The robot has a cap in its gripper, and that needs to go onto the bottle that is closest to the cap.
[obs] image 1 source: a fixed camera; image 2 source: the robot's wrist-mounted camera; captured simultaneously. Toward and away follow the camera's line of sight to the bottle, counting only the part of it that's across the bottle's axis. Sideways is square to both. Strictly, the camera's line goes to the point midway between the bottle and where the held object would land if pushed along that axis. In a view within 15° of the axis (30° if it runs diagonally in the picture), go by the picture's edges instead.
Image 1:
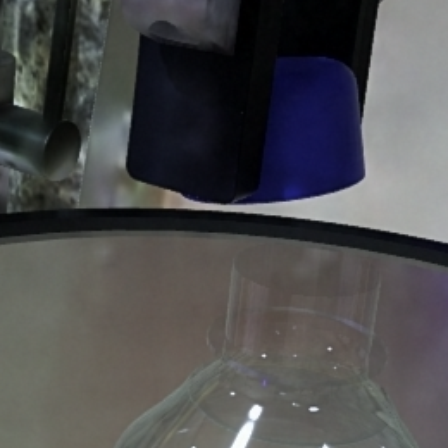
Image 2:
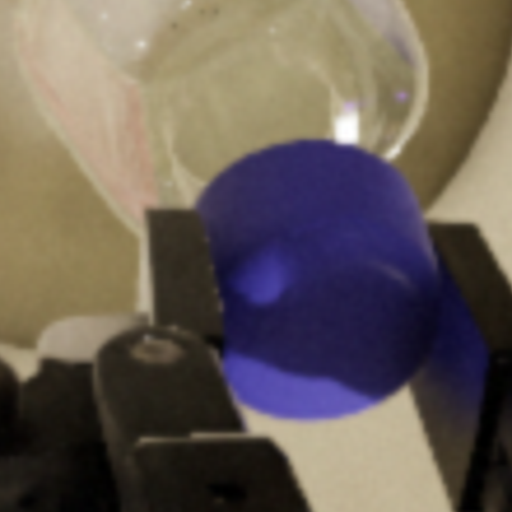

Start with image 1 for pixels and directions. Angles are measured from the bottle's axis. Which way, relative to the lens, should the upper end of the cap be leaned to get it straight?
Toward the lens
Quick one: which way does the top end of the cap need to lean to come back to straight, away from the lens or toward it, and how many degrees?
Toward the lens, 7°
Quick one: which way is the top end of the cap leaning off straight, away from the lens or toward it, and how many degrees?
Away from the lens, 7°
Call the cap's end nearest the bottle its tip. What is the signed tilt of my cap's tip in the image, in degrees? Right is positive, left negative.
12°
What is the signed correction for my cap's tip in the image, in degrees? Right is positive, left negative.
-12°
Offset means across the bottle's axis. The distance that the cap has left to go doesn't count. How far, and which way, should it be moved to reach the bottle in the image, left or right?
7.5 mm right
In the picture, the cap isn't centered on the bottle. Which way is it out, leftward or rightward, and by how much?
Leftward, 7.5 mm
